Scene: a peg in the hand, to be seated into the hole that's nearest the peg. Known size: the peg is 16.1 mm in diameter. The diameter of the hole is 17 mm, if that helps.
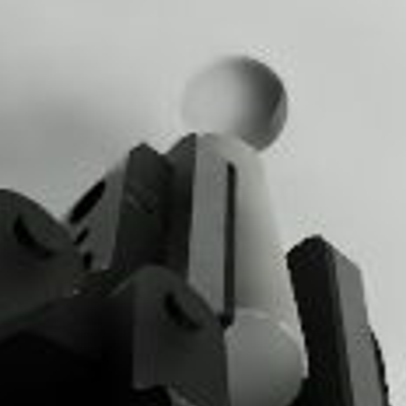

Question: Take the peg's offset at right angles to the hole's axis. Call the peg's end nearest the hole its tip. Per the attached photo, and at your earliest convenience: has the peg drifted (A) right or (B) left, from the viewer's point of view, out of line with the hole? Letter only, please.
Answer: B

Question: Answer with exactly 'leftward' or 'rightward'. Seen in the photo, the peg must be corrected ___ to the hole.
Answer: rightward

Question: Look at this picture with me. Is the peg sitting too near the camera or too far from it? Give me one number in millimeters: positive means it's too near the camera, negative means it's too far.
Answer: -3 mm

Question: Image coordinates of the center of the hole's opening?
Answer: (231, 109)

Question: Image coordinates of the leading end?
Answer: (211, 183)

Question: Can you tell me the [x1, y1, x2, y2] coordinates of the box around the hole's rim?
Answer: [175, 56, 287, 160]

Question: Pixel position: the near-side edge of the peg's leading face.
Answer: (200, 132)

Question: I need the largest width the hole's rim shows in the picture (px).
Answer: 113

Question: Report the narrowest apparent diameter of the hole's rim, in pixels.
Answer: 103

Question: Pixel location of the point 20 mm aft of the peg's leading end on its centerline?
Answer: (220, 249)

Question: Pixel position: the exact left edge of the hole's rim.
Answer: (176, 120)

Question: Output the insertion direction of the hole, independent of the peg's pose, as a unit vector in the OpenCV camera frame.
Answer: [-0.04, -0.41, 0.91]

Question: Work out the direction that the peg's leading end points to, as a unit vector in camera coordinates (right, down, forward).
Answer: [-0.03, -0.42, 0.91]

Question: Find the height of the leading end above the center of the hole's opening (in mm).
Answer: 18

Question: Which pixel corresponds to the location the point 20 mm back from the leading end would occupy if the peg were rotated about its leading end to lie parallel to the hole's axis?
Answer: (222, 249)

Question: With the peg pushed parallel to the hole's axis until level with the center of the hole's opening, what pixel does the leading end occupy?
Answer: (202, 132)

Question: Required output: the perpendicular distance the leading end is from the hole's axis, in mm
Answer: 6
